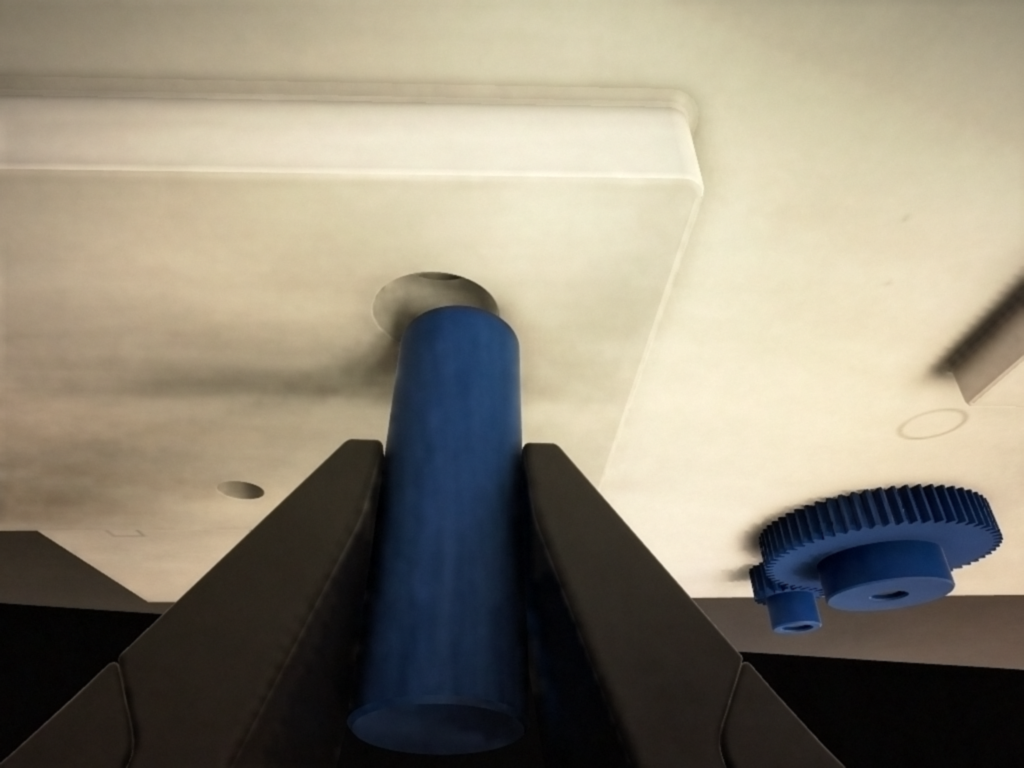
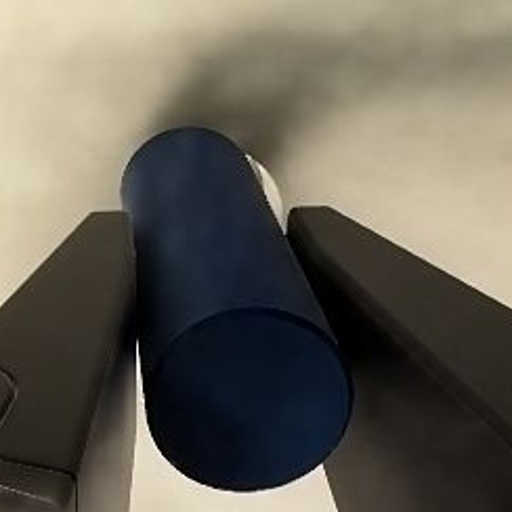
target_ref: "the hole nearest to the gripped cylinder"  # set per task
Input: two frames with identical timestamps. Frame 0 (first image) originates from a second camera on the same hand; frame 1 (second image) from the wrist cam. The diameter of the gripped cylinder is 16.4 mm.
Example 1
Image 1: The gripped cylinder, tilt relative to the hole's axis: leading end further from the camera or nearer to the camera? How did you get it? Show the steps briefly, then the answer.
If it were straight, the gripped cylinder would be seen about 54° from end-on
It's seen about 45° from end-on
Its rear end leans 54 - 45 = 9° nearer to the camera, so its leading end points further from the camera
Final answer: further
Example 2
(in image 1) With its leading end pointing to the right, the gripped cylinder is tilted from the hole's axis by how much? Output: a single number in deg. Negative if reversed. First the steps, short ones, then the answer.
Leading end at (460, 347)
30 mm back along its center line: (449, 541)
If it were straight, that would be at (454, 560)
The difference has a component of 6.0 px to the left
At about 8.97 px/mm, that's 6.0 / 8.97 = 0.7 mm
Its rear end leans asin(0.7 / 30) = 1° that way, so its leading end points to the right
Final answer: 1
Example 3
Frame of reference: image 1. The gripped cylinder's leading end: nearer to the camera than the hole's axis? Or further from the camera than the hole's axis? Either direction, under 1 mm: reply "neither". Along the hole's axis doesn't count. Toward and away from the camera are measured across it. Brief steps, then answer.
Image 1: leading end at (460, 347), hole at (435, 315)
Image 2: leading end at (187, 190), hole at (213, 214)
Let g be the gap along the axis, d the offset away from image 1's camera, and s the offset to the right in image 1
s ≈ 3.5 mm
In image 1 it looks 4.3 mm out along the axis: 0.79 g + 0.62 d - 0.01 s = 4.3
In image 2 it looks -4.1 mm out along the axis: 0.23 g - 0.86 d - 0.45 s = -4.1
Solving: g = 2.6 mm, d = 3.6 mm
Final answer: further
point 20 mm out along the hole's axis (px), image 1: (428, 446)
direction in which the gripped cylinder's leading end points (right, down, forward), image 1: [-0.01, -0.74, 0.67]
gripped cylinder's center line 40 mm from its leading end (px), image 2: (234, 349)
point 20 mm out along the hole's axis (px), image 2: (233, 252)
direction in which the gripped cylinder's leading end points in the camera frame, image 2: [-0.02, -0.29, 0.96]
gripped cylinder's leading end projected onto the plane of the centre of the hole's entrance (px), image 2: (185, 186)
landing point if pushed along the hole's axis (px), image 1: (460, 332)
